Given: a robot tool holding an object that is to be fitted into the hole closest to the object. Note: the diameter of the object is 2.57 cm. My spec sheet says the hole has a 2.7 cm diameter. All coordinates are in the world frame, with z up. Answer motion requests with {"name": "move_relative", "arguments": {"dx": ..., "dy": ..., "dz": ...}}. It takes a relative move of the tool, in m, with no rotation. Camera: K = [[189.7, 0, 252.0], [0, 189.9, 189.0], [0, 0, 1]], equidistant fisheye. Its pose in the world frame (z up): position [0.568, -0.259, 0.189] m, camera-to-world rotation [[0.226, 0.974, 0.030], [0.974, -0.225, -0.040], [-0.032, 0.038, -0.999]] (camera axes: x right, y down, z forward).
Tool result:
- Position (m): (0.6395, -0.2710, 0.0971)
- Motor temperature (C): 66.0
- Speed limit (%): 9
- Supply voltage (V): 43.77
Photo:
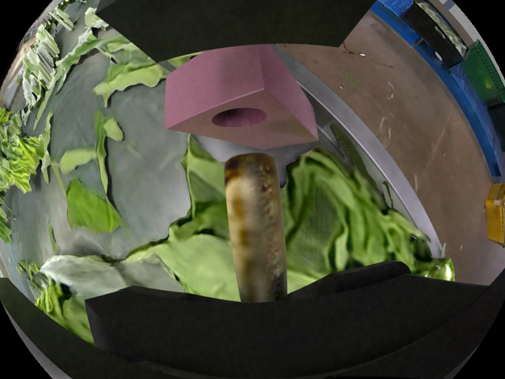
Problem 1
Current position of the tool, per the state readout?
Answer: (0.6395, -0.2710, 0.0971)

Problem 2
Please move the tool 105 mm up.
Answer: {"name": "move_relative", "arguments": {"dx": 0.0000, "dy": 0.0000, "dz": 0.1050}}
